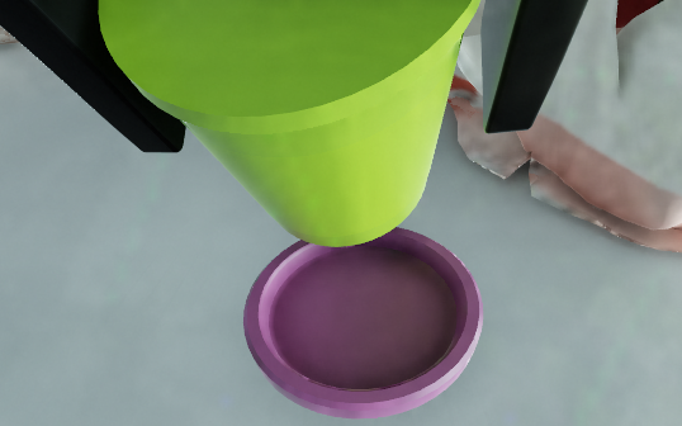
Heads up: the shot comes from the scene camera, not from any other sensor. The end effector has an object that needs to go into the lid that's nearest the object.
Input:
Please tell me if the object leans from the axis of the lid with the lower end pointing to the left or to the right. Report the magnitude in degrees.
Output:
right, 7 degrees

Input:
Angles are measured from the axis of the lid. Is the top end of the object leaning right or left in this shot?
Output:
Left.

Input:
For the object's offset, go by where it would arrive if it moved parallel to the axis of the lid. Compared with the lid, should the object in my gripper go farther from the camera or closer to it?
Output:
It should go closer to the camera.

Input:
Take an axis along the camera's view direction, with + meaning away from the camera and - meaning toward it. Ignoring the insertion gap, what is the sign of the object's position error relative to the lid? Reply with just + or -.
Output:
+

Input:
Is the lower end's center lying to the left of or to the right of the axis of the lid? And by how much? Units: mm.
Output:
left, 1 mm

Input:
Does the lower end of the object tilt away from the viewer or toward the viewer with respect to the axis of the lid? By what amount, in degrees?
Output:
away, 20 degrees

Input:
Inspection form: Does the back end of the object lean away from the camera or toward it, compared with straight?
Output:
The back end leans 20° toward the camera.

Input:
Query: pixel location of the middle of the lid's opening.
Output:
[361, 299]

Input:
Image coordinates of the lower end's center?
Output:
[344, 177]

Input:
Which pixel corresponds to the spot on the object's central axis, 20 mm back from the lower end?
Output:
[323, 115]

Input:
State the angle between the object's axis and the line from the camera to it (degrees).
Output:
34 degrees

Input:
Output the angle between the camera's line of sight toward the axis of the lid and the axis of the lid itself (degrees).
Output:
36 degrees

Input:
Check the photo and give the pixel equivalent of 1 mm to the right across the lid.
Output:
4.7

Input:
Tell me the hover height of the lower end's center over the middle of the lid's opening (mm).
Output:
11 mm

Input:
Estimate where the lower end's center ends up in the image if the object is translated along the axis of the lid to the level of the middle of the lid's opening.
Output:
[348, 214]

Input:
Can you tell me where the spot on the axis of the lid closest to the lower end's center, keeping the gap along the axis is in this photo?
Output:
[358, 265]
